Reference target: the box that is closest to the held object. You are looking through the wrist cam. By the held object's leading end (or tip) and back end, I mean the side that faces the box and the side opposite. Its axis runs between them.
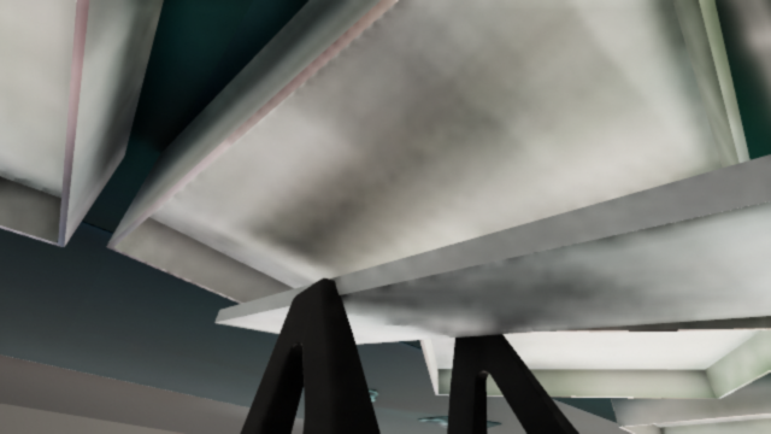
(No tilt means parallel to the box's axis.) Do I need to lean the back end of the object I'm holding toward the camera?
Yes.
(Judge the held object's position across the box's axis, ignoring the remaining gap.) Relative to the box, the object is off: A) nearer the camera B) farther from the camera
A
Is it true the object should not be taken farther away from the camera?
No
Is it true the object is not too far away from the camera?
Yes
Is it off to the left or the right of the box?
right
